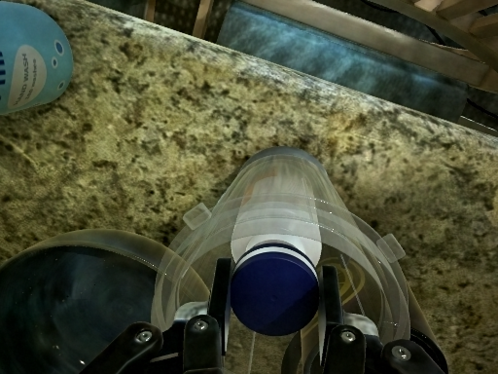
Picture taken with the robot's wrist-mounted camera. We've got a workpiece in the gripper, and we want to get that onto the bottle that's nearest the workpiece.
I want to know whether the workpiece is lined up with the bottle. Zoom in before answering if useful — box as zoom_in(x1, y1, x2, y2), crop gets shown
zoom_in(210, 210, 350, 350)
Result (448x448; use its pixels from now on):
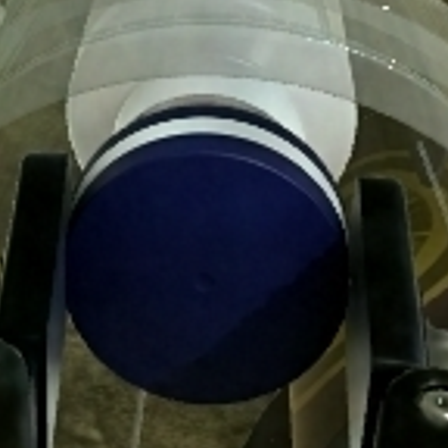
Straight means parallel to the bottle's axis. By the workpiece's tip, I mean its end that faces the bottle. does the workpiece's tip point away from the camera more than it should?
yes
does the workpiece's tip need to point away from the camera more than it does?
no
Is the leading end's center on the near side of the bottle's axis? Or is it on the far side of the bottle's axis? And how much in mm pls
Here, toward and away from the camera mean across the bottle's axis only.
near side, 2 mm
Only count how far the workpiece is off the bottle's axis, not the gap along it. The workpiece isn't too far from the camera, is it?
No, it isn't.
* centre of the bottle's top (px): (206, 184)
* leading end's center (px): (206, 231)
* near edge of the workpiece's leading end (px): (213, 103)
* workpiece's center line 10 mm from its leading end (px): (204, 269)
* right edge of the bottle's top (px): (308, 192)
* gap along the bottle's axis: 16 mm
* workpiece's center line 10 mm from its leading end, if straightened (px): (204, 273)
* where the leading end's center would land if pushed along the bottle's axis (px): (209, 172)
